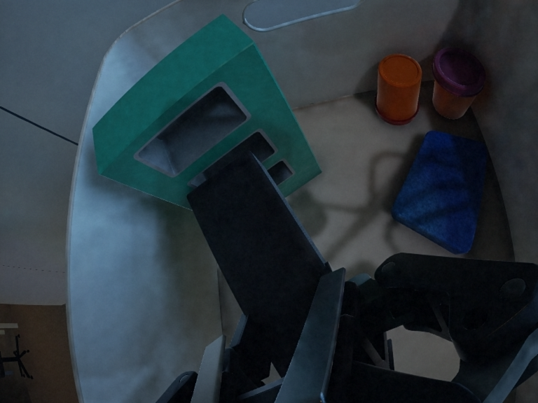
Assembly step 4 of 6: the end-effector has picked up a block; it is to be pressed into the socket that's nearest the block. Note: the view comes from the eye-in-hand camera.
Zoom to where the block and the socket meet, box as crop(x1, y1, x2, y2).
crop(110, 80, 380, 350)
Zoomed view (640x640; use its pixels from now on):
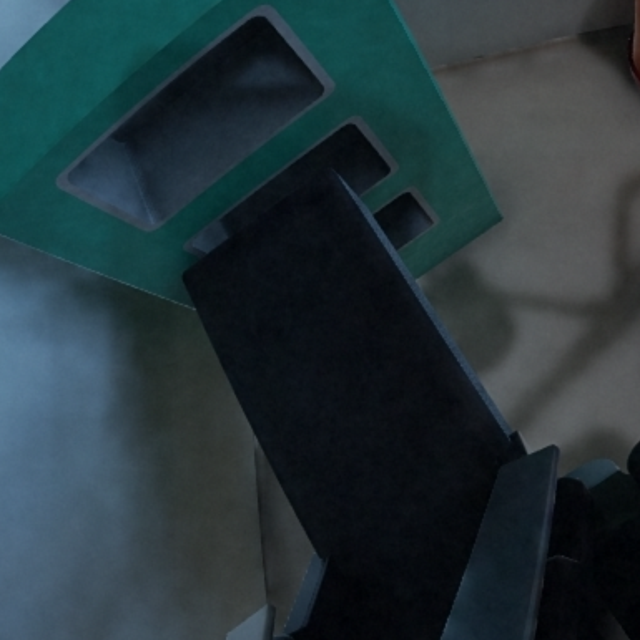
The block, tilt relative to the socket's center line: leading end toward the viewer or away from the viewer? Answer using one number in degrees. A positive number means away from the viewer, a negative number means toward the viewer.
0
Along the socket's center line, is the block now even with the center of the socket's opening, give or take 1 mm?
yes
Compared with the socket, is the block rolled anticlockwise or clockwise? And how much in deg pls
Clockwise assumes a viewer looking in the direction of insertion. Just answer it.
2 degrees clockwise
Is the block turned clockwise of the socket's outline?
Yes.
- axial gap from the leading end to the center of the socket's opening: 0.6 mm
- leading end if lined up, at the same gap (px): (296, 206)
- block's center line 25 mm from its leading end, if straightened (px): (313, 309)
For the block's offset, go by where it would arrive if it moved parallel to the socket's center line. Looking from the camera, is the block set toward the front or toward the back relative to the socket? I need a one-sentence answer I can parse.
It is set toward the back.
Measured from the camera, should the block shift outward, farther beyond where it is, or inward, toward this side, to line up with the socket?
Inward
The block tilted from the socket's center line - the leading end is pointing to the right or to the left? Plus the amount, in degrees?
1 degree left
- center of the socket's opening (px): (295, 205)
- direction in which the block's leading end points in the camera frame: [-0.49, -0.79, 0.38]
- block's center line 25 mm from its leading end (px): (314, 309)
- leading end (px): (273, 235)
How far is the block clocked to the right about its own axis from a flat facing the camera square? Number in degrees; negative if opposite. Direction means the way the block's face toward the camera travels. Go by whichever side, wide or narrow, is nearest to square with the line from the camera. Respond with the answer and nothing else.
-13
